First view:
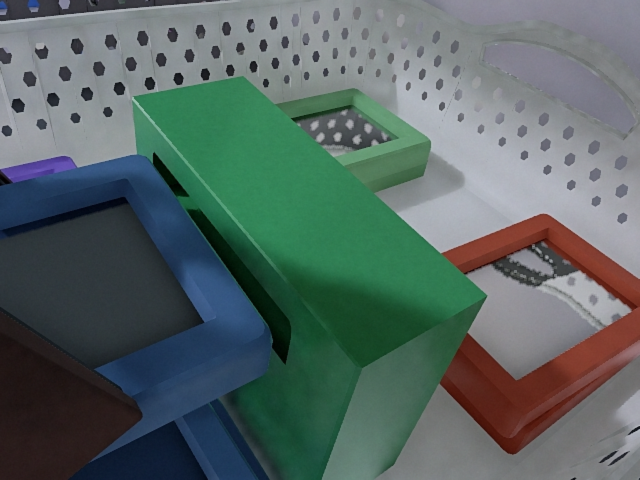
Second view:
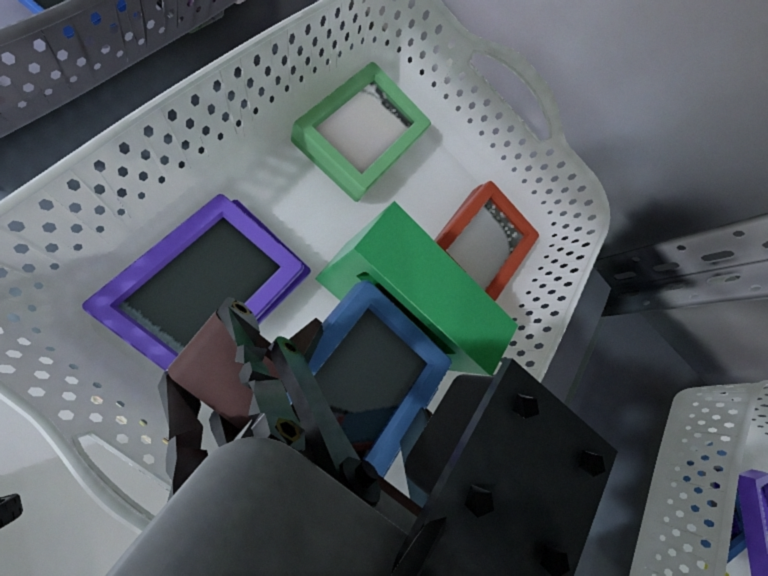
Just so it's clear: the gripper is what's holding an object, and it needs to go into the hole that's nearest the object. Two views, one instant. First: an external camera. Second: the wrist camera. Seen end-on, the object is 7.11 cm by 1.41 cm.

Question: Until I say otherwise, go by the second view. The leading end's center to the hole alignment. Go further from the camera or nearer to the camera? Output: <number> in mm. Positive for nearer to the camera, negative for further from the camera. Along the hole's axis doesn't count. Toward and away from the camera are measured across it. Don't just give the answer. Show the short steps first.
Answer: The second view: leading end at (407, 321), hole at (406, 315)
The first view: leading end at (203, 248), hole at (212, 246)
Let g be the gap along the axis, d the offset away from the second view's camera, and s the offset to the right in the second view
s ≈ 2.2 mm
In the second view it looks 2.6 mm out along the axis: 0.94 g + 0.35 d = 2.6
In the first view it looks -0.4 mm across the axis (down is positive): 0.88 d + 0.47 s = -0.4
Solving: g = 3.4 mm, d = -1.6 mm
So: -1.6
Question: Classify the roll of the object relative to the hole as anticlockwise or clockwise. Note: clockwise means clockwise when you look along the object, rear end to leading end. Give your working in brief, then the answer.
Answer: Across its leading end, its midline runs from (363, 279) to (448, 360)
Matched to the hole, that would run from (362, 279) to (449, 360)
So it's rolled about 2° clockwise
So: Clockwise
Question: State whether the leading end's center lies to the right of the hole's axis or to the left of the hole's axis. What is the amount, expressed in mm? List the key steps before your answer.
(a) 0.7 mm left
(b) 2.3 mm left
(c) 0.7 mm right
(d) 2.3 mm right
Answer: Leading end at (407, 321), hole at (406, 315)
Gap along the axis ≈ 3.4 mm
Pushed straight in, it lands at (410, 316)
Its miss has a component of 4.0 px to the right
Scale that way ≈ 1.76 px/mm
Offset = 4.0 / 1.76 = 2.3 mm
So: d
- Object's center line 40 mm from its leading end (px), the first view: (35, 306)
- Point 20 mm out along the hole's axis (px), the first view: (138, 273)
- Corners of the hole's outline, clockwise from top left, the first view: (151, 148), (293, 325), (285, 365), (154, 190)
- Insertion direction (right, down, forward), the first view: [0.80, -0.32, 0.52]
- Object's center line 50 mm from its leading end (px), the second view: (353, 396)
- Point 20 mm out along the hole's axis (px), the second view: (387, 343)
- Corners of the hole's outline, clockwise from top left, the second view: (355, 275), (365, 270), (457, 354), (442, 353)
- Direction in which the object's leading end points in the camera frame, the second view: [0.58, -0.73, 0.37]
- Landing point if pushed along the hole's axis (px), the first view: (215, 244)
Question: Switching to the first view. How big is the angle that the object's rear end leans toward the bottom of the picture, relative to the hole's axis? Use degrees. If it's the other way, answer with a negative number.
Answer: -1
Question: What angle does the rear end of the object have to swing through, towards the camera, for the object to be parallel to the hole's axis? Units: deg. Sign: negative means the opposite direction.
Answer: +1
